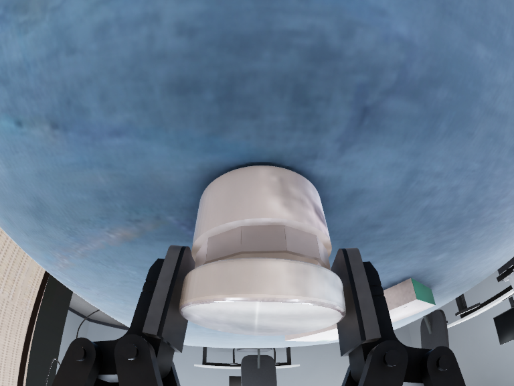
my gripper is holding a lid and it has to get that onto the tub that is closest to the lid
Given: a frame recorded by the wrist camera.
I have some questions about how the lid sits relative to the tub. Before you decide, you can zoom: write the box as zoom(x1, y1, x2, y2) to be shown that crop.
zoom(140, 116, 410, 386)
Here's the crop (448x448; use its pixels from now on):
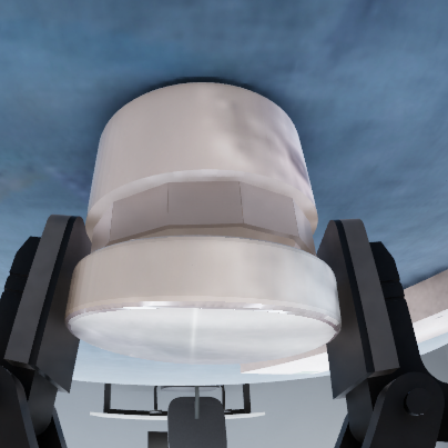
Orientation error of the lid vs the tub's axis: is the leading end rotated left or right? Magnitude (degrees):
Right, 3°
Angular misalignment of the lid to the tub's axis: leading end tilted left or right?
Right
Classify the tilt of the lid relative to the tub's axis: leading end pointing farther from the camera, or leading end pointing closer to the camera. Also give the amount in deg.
0°
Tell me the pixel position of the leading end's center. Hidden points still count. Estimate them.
[203, 291]
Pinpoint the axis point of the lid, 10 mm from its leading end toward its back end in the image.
[202, 333]
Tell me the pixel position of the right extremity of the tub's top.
[313, 268]
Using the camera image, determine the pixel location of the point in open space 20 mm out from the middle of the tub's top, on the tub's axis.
[206, 360]
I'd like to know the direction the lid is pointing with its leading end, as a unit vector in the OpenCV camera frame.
[0.03, -0.74, 0.68]
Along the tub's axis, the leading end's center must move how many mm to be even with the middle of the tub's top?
4 mm
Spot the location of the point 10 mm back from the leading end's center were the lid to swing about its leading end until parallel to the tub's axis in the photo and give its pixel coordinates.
[205, 333]
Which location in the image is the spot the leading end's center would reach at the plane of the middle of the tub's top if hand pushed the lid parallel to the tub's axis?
[203, 274]
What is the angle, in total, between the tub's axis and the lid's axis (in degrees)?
3°
